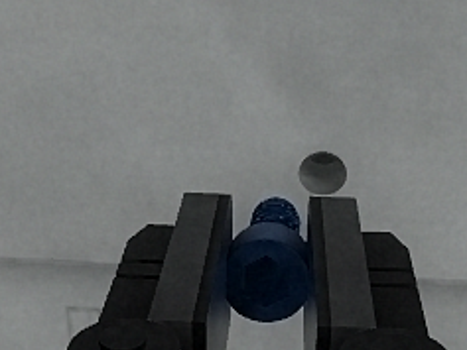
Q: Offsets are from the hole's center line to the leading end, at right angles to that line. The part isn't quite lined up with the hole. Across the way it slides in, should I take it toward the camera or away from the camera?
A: away

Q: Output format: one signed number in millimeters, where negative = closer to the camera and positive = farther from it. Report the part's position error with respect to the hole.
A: -2.3

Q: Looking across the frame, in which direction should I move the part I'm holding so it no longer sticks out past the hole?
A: To the right.

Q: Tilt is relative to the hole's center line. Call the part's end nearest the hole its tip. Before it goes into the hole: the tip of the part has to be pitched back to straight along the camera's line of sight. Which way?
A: Toward the lens

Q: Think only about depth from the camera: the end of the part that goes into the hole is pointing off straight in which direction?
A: Away from the camera
